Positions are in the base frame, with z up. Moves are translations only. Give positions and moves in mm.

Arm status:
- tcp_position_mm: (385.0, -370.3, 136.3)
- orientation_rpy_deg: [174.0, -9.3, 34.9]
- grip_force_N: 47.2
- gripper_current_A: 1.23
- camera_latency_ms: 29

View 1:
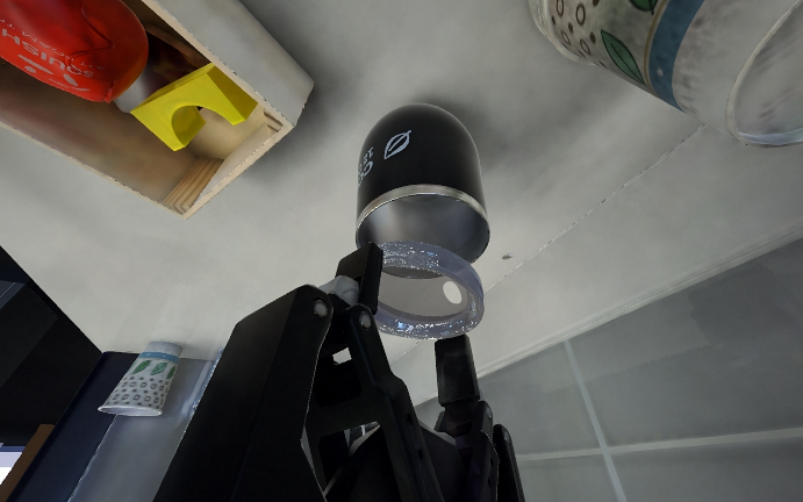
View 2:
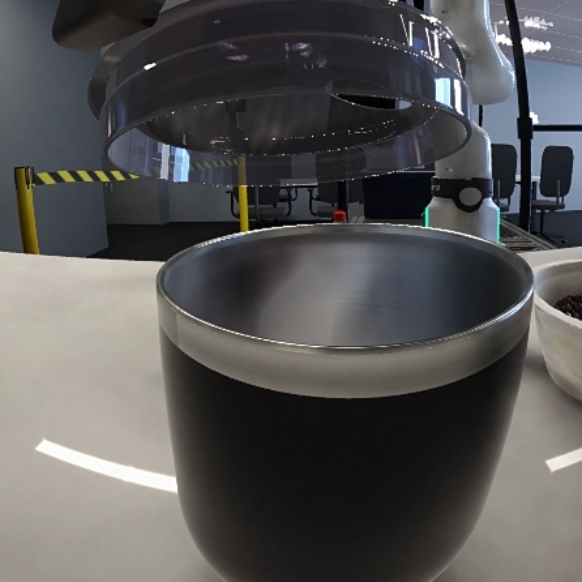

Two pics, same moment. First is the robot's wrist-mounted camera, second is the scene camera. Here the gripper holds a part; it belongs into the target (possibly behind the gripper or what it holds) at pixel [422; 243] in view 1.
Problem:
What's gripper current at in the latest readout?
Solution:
1.23 A

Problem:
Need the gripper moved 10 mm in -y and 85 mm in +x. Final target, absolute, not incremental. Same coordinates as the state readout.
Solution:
(470.0, -380.3, 136.3)
